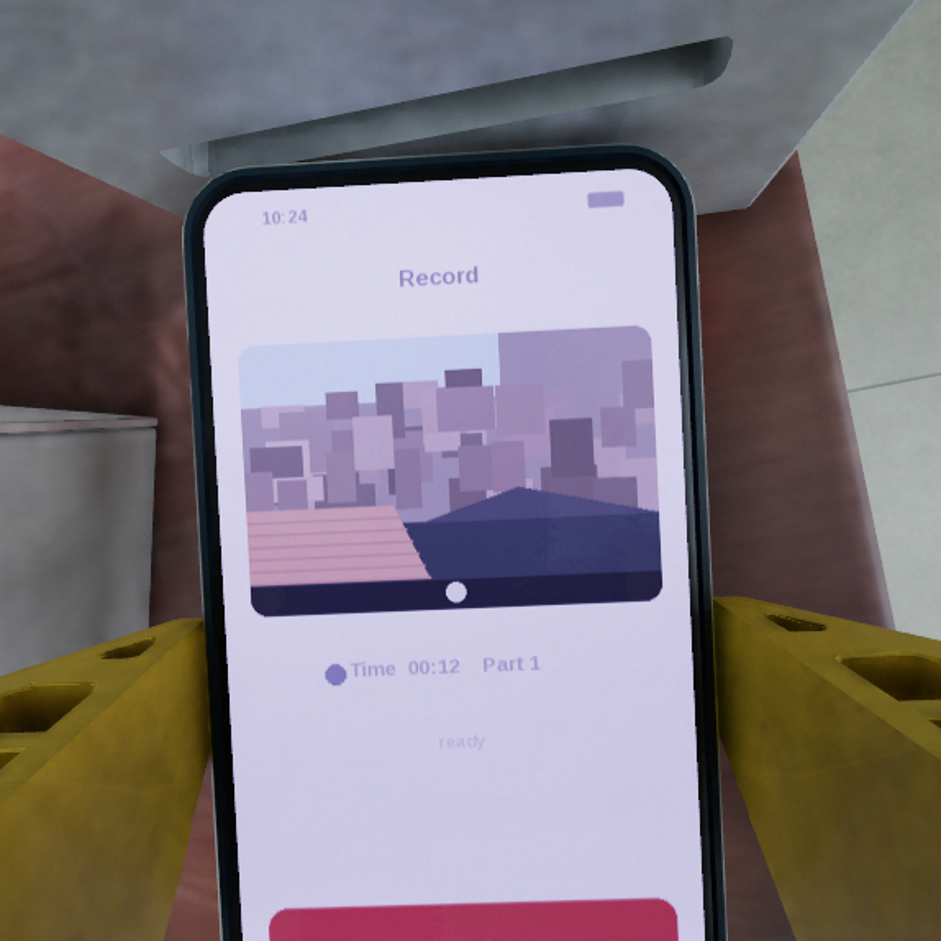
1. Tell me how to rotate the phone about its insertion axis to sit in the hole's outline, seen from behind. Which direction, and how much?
Counterclockwise, 14 degrees
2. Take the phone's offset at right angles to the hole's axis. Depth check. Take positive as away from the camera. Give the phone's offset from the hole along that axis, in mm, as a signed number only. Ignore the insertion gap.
+9.0
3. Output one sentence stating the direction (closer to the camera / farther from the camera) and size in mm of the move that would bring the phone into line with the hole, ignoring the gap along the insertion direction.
Move it 9.0 mm closer to the camera.
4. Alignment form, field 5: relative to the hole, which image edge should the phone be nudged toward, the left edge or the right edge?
Left edge
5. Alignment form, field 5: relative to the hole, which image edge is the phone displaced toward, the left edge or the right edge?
Right edge
